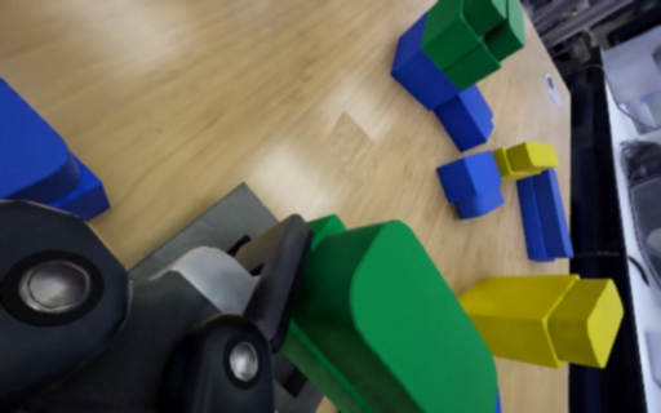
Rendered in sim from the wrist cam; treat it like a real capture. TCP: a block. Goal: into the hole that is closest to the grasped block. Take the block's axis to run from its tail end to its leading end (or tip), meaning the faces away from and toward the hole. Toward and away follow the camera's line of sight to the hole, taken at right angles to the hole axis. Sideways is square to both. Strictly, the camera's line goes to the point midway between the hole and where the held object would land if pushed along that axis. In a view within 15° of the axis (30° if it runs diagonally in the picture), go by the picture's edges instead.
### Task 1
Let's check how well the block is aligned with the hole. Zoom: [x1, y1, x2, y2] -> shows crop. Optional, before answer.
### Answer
[90, 33, 470, 413]
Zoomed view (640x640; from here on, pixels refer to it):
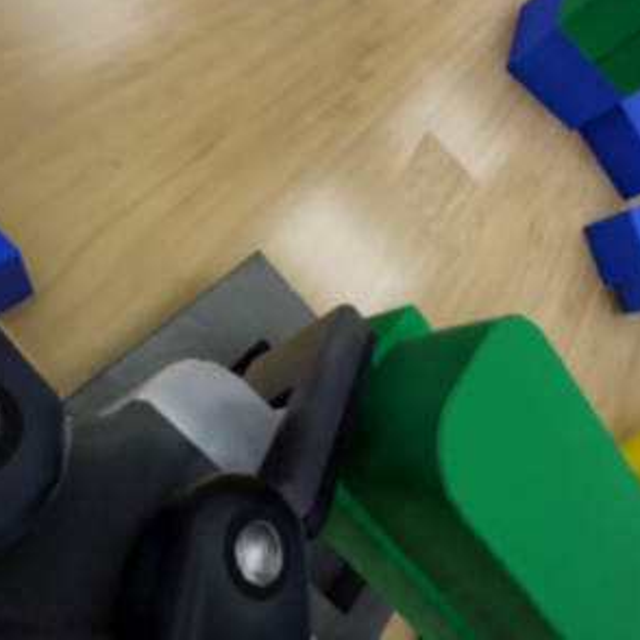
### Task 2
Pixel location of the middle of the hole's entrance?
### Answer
(303, 474)
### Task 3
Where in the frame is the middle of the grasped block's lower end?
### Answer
(401, 492)
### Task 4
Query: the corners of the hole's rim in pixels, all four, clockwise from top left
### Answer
(153, 438), (262, 337), (416, 502), (346, 617)
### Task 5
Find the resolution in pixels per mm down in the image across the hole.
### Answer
4.3
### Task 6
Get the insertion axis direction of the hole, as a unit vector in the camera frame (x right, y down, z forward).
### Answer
[-0.56, 0.23, 0.80]
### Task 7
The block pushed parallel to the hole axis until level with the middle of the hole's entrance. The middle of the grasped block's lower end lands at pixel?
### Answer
(323, 476)
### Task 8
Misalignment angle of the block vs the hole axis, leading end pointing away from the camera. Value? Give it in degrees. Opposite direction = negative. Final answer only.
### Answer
-6
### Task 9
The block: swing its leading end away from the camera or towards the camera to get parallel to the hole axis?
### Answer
away
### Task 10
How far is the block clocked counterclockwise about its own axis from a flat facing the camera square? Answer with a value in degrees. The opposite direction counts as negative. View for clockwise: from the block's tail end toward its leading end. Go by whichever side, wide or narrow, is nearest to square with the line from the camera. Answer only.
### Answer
-31
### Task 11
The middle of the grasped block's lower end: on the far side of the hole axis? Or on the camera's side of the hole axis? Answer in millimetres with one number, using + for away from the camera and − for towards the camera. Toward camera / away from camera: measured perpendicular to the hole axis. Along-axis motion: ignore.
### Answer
5
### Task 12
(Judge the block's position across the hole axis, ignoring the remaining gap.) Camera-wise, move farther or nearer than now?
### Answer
Nearer
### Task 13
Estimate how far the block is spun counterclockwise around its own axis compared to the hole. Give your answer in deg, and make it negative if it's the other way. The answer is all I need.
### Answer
0
